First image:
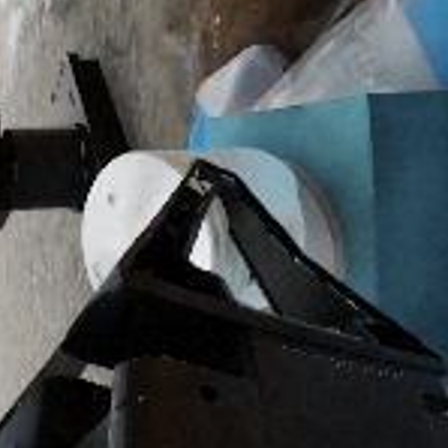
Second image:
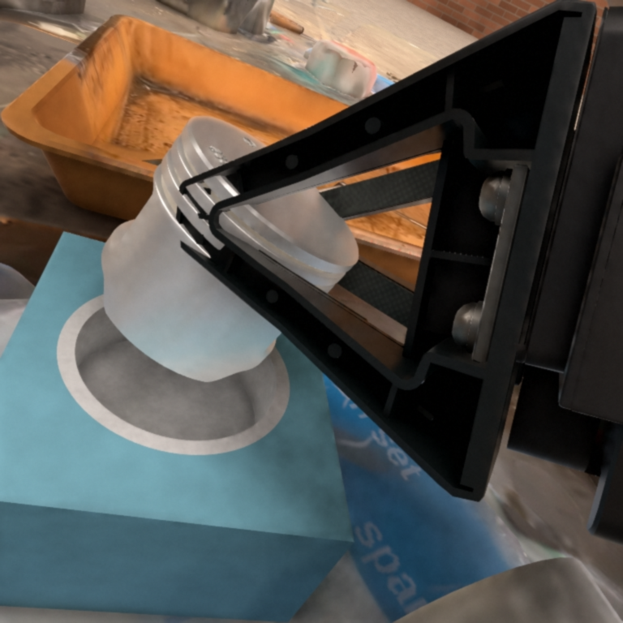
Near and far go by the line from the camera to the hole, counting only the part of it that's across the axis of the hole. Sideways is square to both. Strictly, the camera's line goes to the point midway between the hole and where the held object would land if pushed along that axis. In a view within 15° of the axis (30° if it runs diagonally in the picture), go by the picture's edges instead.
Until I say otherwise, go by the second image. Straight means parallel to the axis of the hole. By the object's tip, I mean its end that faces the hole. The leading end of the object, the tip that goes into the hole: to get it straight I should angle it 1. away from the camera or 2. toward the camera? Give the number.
1

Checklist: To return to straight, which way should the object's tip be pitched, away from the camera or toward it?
The tip should be pitched 4° away from the camera.

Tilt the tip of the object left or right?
Right

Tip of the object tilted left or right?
Left

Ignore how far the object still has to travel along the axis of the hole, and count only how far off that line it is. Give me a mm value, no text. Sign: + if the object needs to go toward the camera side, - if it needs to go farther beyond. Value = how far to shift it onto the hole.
9

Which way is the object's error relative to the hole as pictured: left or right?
Left

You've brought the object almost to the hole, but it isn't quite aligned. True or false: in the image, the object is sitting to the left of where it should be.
True
